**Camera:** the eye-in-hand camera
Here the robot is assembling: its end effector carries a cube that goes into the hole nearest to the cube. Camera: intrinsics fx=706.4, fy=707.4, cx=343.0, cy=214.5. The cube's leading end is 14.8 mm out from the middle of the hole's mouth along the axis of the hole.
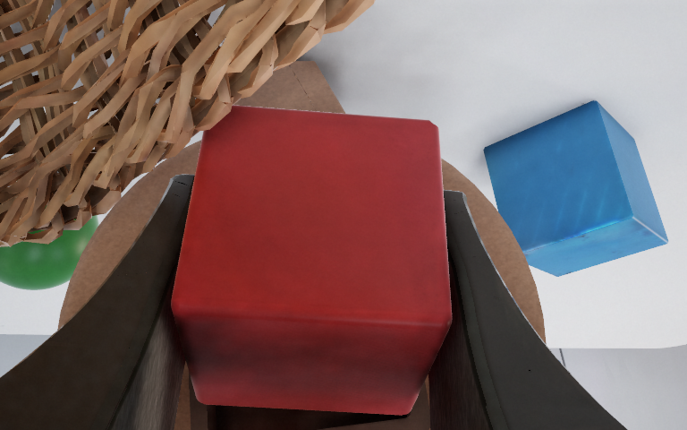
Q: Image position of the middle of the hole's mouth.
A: x=301, y=328
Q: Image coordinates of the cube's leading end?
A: x=309, y=315
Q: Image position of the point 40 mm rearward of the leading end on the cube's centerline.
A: x=318, y=225
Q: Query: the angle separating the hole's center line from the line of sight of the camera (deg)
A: 14°
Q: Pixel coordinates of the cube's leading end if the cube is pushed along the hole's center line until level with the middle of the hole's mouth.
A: x=311, y=329
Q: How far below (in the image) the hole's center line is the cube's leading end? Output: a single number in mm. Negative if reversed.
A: +0.1
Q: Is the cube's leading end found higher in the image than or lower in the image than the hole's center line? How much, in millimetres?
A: Lower, 0.1 mm
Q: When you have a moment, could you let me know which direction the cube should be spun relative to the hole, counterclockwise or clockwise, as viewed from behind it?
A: Counterclockwise
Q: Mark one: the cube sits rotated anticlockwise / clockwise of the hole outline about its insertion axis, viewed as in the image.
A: clockwise
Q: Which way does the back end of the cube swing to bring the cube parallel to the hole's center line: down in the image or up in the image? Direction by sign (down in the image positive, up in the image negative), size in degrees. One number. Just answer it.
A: +13
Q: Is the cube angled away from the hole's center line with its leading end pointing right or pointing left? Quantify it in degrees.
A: Left, 4°
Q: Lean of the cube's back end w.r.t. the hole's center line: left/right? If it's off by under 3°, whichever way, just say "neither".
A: Right
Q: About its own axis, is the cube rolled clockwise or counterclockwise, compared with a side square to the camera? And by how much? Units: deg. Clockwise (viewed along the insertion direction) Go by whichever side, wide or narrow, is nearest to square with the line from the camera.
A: Counterclockwise, 2°
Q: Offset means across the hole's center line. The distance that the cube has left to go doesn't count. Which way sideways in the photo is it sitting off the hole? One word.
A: right
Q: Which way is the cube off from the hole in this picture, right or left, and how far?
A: Right, 2.8 mm
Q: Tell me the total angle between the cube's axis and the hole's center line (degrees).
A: 14°
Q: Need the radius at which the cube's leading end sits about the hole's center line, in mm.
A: 2.8 mm
